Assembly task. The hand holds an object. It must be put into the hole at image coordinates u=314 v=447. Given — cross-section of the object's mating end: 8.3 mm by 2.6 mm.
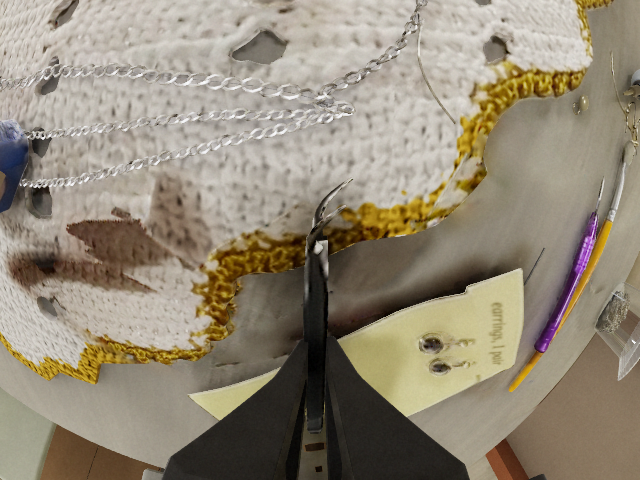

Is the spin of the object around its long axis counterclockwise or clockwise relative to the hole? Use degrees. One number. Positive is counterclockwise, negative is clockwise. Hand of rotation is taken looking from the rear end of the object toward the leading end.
-8
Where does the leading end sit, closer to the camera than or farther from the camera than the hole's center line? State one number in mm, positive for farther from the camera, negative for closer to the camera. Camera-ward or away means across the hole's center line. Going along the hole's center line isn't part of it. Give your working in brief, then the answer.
Leading end at [314, 432], hole at [314, 447]
Gap along the axis ≈ 5.4 mm
Pushed straight in, it lands at [315, 436]
Its miss has a component of 10.2 px farther from the camera
Scale that way ≈ 1.55 px/mm
Offset = 10.2 / 1.55 = 6.6 mm
Answer: 6.6
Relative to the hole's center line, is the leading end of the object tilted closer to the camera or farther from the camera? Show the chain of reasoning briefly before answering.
If it were straight, the object would be seen about 28° from end-on
It's seen about 32° from end-on
Its rear end leans 32 - 28 = 4° farther from the camera, so its leading end points closer to the camera
Answer: Closer
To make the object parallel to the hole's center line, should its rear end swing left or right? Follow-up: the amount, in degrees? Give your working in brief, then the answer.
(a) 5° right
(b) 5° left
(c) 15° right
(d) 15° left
Leading end at [314, 432]
50 mm back along its center line: [315, 369]
If it were straight, that would be at [306, 376]
The difference has a component of 10.9 px right
At about 2.44 px/mm, that's 10.9 / 2.44 = 4.5 mm
Its rear end leans asin(4.5 / 50) = 5° that way, so its leading end points left
Answer: b
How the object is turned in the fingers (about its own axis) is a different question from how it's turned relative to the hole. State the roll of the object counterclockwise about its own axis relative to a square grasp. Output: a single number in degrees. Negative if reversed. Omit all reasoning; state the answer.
2
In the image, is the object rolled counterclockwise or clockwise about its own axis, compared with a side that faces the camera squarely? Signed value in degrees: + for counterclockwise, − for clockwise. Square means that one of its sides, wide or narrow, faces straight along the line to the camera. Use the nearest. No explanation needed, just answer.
1
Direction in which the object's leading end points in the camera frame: [-0.02, 0.95, 0.32]
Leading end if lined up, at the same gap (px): [314, 442]
